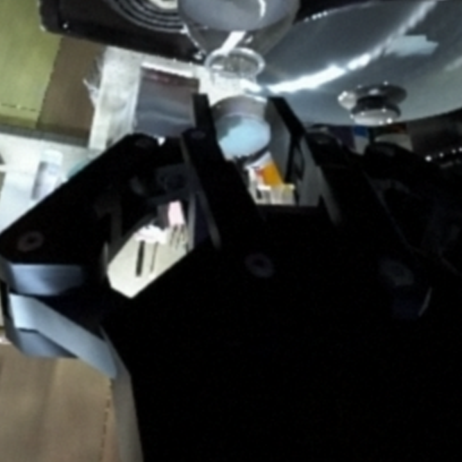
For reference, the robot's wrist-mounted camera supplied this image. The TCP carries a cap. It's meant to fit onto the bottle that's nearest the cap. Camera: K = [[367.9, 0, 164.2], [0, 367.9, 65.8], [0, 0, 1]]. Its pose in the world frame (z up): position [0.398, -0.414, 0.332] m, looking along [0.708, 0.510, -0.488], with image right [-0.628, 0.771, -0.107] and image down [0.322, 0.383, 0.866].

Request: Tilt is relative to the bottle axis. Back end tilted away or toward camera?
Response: toward
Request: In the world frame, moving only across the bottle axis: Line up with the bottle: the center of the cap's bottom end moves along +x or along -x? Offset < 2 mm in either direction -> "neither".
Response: +x
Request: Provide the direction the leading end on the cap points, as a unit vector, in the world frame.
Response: [0.34, 0.17, -0.93]
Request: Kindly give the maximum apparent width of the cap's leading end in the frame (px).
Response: 64
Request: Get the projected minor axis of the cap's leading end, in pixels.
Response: 43
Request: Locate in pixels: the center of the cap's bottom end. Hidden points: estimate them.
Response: [236, 117]
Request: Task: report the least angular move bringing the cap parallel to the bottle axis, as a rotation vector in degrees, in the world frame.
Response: [-10, 20, 0]
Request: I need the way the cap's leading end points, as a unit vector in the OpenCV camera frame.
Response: [0.02, -0.63, 0.78]
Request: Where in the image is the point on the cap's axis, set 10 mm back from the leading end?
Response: [239, 135]
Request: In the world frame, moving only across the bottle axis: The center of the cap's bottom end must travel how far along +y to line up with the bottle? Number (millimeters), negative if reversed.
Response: 1
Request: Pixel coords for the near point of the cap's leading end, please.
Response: [234, 94]
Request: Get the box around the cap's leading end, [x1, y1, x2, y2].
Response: [204, 94, 268, 138]
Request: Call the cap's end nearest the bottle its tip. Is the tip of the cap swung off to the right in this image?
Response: No.
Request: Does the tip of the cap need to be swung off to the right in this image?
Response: Yes.
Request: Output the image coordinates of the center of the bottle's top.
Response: [233, 83]
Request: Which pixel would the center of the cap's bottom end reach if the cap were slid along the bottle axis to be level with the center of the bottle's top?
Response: [236, 80]
